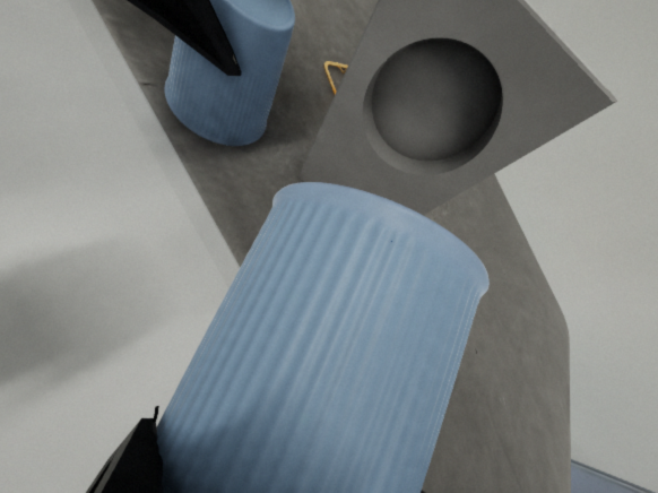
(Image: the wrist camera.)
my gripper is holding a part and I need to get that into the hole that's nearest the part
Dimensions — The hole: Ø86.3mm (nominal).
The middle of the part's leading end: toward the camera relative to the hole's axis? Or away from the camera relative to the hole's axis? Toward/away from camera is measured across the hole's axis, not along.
Away

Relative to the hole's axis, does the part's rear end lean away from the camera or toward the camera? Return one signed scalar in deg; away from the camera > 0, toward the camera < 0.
11

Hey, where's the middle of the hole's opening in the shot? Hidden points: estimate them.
(423, 121)

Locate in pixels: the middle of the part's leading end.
(367, 252)

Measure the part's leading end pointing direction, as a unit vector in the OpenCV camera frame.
[0.41, -0.81, 0.41]

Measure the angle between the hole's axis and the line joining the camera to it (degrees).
25°

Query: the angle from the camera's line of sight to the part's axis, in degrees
71°

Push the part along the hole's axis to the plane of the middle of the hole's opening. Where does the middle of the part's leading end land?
(419, 130)

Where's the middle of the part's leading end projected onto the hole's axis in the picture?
(370, 244)

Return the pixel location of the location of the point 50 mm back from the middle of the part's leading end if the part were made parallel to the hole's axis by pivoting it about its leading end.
(306, 396)
